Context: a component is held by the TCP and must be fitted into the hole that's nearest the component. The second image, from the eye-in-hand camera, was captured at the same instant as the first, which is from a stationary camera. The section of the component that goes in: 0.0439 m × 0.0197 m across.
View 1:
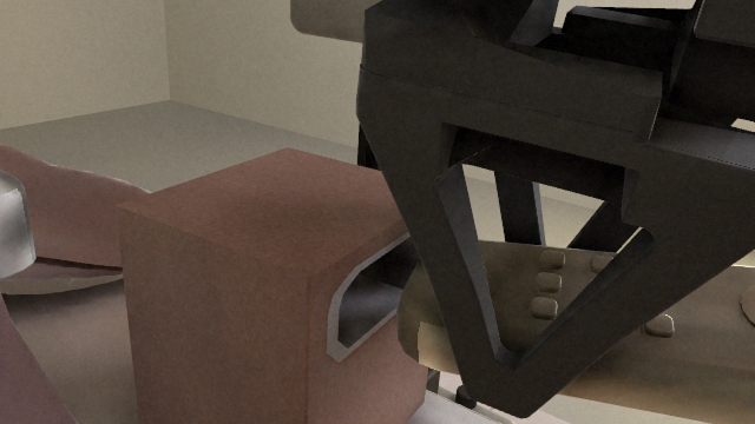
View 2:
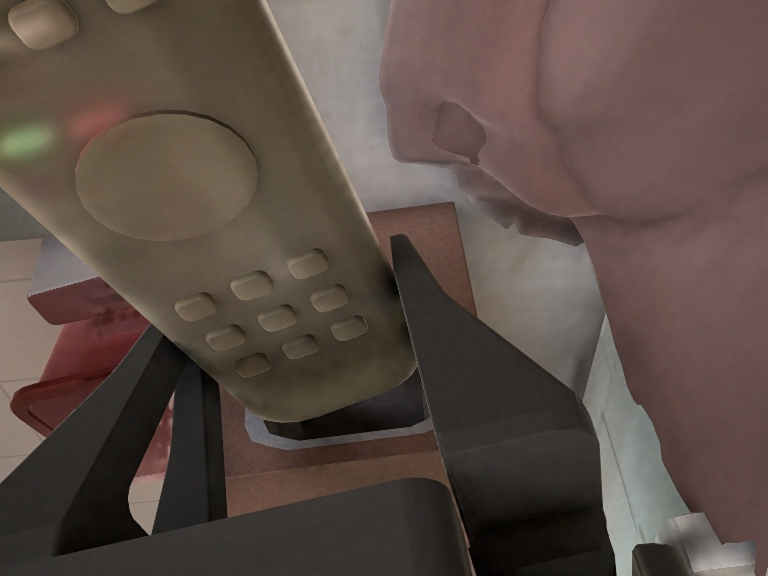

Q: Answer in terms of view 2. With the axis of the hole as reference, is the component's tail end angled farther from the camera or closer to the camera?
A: Closer
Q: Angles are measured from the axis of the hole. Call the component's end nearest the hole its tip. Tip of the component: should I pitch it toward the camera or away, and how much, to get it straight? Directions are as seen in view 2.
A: Toward, 4°
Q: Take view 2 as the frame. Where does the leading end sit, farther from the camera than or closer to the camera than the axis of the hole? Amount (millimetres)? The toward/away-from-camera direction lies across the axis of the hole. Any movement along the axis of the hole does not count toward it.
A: 0 mm
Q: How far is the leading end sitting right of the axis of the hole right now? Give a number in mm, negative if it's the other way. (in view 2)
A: -1
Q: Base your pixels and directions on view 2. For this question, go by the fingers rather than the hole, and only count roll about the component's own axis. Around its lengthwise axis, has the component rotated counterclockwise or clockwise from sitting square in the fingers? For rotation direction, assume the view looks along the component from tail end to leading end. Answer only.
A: Counterclockwise
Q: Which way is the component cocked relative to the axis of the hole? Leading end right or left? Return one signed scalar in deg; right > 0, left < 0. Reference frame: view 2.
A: 12
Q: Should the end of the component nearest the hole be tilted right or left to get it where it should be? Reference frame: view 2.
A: left
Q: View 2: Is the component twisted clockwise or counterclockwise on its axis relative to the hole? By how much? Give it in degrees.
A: 8 deg counterclockwise
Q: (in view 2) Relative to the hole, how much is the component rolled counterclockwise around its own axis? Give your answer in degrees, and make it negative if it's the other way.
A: 8
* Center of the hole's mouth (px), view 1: (385, 286)
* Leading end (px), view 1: (408, 292)
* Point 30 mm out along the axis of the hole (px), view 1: (489, 322)
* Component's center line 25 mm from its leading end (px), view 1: (502, 305)
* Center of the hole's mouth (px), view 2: (352, 397)
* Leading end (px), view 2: (346, 383)
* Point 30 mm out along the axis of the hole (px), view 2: (335, 326)
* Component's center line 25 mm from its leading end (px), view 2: (311, 336)
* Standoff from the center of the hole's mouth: 7 mm
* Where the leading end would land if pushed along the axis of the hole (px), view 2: (350, 398)
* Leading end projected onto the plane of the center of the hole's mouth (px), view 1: (386, 284)
